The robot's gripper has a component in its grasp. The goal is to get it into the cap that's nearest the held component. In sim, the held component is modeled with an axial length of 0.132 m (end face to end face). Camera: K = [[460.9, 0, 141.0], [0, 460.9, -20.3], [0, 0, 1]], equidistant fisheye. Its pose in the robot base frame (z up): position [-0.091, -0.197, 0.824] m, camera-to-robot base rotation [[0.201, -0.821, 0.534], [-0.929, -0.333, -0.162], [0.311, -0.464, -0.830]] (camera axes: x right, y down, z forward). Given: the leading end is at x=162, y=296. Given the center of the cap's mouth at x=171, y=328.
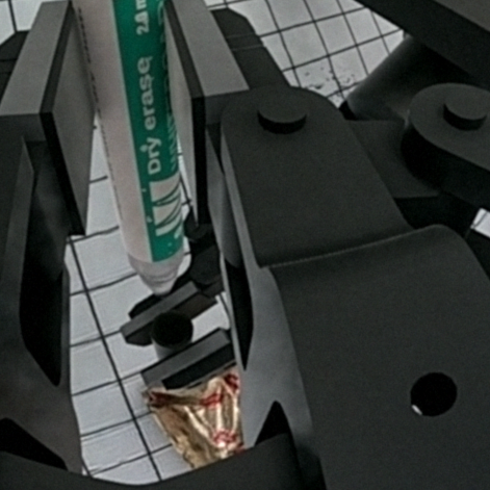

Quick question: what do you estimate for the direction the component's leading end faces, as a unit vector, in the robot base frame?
[-0.50, -0.46, -0.73]
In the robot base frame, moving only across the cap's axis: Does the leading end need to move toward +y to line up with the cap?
no
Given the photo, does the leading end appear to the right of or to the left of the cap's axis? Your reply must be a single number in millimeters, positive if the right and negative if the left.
-2.1
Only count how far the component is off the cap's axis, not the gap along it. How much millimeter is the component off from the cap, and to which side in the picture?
2.1 mm to the left
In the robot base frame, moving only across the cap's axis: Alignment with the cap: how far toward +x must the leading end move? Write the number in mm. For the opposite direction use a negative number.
-1.3
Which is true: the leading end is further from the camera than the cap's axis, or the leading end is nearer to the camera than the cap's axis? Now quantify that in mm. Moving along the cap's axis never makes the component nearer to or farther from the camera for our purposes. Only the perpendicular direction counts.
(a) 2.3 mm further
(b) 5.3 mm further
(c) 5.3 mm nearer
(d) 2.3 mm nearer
a
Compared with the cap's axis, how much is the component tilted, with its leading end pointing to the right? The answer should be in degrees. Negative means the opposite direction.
1.2
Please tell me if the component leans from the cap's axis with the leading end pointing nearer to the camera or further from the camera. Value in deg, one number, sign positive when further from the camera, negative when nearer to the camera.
-2.0
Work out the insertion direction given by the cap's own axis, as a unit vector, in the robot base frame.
[-0.48, -0.44, -0.76]
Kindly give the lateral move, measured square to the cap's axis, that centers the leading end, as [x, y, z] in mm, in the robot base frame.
[-1.3, -2.0, 2.0]
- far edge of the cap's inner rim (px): x=170, y=313
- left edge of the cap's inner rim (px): x=153, y=330
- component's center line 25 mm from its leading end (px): x=156, y=259
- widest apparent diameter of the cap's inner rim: 36 px
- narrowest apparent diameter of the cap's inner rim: 31 px
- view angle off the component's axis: 26.2°
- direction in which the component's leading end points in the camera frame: [0.10, 0.90, 0.41]
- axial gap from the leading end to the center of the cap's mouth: 26.7 mm
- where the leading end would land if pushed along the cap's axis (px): x=165, y=323
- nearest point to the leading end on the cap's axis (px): x=169, y=302
